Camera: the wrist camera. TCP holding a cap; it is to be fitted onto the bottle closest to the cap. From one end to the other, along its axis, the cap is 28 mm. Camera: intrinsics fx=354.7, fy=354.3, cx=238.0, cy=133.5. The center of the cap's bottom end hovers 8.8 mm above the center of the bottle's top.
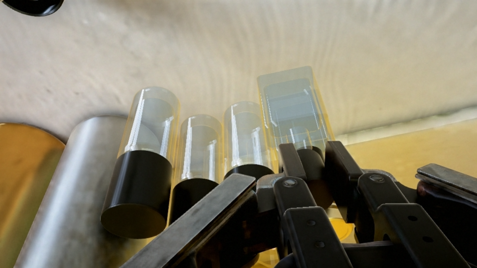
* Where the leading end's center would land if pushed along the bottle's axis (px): x=300, y=152
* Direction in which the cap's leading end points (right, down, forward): [-0.02, -0.45, 0.89]
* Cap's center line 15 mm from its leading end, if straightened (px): x=309, y=188
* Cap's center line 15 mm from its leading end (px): x=309, y=181
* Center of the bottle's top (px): x=300, y=149
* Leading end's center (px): x=303, y=164

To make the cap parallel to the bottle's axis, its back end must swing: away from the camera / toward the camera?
Away

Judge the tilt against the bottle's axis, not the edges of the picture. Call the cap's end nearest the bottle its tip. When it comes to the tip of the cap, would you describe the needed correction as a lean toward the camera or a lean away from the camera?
Toward

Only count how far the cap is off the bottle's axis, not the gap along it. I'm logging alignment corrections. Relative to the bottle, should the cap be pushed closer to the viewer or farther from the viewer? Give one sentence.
It should be pushed closer to the viewer.

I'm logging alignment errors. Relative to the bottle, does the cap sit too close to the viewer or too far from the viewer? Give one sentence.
It sits too far from the viewer.

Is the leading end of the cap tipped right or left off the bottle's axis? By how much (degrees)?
4° left

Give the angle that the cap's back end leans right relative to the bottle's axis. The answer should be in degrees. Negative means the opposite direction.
4
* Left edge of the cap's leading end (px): x=285, y=169
